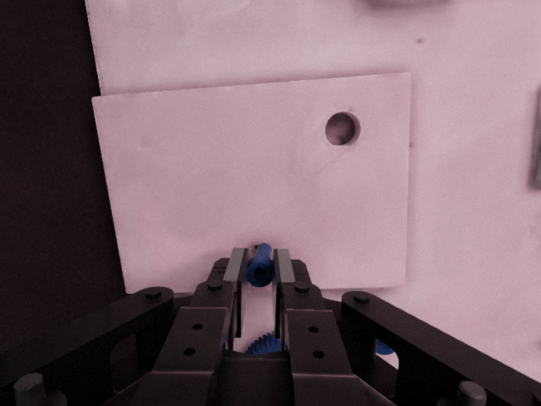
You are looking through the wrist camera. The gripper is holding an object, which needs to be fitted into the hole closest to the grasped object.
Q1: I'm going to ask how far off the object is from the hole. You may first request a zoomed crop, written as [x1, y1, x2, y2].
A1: [210, 200, 310, 300]
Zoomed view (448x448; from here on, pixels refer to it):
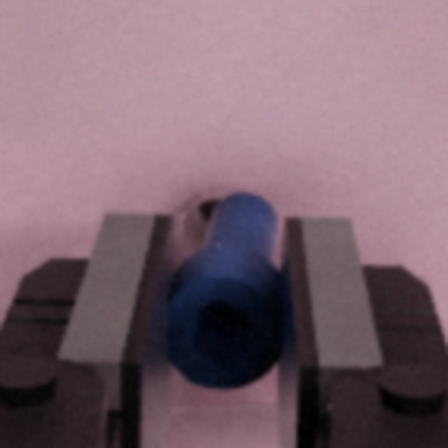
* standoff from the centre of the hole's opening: 1.2 mm
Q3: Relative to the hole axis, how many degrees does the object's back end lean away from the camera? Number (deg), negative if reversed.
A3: +2
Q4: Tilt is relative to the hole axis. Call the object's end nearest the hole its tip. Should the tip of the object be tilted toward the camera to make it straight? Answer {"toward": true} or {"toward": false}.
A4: {"toward": false}
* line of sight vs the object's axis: 24°
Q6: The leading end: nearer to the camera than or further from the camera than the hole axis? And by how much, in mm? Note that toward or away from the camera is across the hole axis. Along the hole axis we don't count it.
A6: 2.8 mm nearer
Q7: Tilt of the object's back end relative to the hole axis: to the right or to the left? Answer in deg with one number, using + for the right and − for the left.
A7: +1
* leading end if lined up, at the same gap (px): (217, 239)
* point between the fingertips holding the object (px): (225, 334)
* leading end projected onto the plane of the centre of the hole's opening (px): (245, 218)
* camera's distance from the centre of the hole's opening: 17.6 cm
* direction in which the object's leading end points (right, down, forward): [0.07, -0.27, 0.96]
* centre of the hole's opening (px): (218, 235)
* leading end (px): (244, 222)
